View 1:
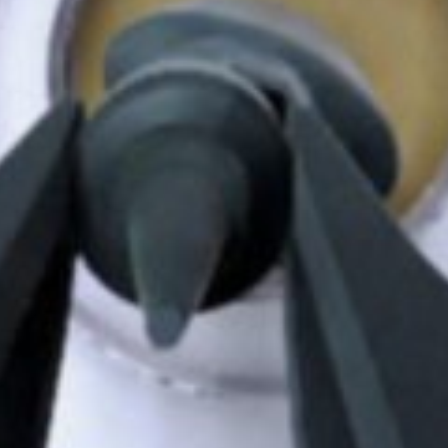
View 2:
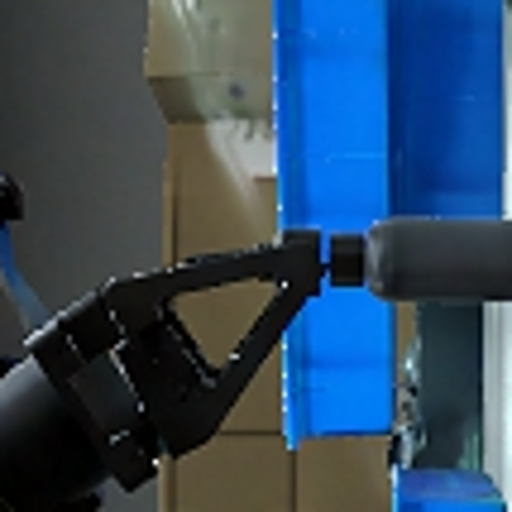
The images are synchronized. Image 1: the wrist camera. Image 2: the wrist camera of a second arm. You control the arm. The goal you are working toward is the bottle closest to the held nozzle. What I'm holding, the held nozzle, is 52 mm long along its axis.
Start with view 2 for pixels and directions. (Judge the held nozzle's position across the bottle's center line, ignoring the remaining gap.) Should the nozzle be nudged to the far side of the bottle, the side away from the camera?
No
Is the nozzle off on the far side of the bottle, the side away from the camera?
Yes
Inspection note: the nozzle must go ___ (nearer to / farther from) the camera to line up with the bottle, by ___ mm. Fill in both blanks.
Nearer to, 6.7 mm
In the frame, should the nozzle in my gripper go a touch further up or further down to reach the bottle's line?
up
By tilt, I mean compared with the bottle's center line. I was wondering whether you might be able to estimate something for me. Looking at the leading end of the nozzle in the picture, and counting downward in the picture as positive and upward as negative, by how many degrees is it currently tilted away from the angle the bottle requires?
+2°
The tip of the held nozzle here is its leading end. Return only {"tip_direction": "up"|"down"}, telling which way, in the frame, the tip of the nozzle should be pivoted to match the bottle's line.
{"tip_direction": "up"}
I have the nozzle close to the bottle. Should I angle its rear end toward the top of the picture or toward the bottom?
Bottom
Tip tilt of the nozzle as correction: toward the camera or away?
As correction, the tip should be tilted 6° toward the camera.
